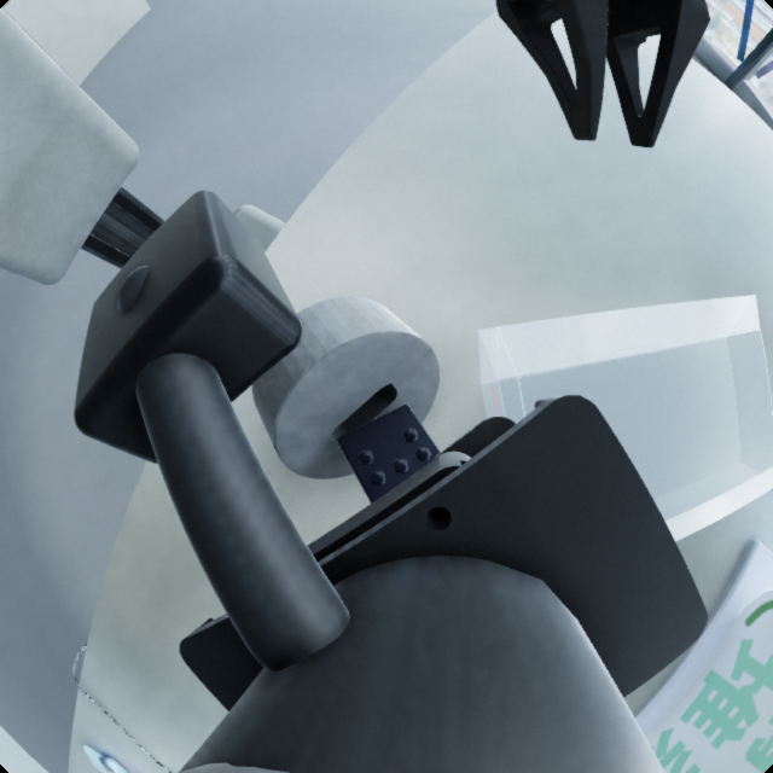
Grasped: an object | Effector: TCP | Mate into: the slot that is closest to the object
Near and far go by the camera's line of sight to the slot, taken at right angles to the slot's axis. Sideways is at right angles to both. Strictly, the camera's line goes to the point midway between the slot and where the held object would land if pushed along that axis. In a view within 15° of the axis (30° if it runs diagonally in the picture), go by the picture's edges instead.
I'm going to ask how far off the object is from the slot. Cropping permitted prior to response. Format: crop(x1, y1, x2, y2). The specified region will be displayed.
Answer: crop(290, 350, 430, 490)
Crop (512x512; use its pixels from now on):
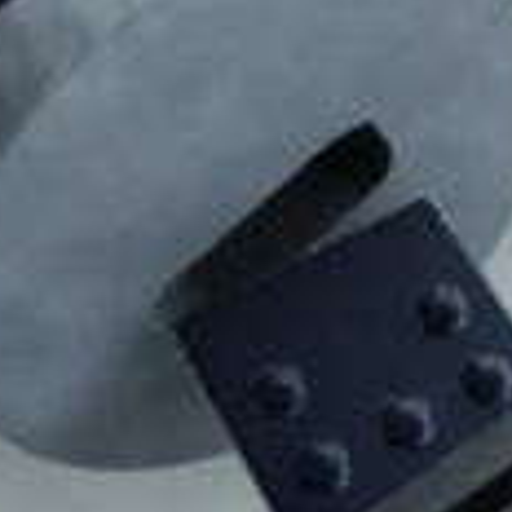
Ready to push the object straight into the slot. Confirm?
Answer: No. Swing the object's rear end 6° right and 10° to the near side, pivoting on its leading end. Twist it 21° counterclockwise, as seen from its rear end. Move the object 3.1 mm to the near side. Then push it straight in.
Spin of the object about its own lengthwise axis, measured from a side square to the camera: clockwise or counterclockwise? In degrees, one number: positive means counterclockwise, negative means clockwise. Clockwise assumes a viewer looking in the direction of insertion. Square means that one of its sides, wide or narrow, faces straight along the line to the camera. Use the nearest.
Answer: -11
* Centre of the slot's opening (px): (273,237)
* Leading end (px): (302,270)
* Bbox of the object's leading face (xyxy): [170, 192, 427, 339]
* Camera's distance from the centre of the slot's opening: 18.0 cm
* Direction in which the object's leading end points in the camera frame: [-0.48, -0.73, 0.49]
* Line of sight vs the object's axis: 64°
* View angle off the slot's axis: 52°
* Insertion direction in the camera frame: [-0.51, -0.58, 0.63]
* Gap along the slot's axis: 4.9 mm
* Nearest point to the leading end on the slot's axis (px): (291,261)
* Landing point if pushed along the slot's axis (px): (284,246)
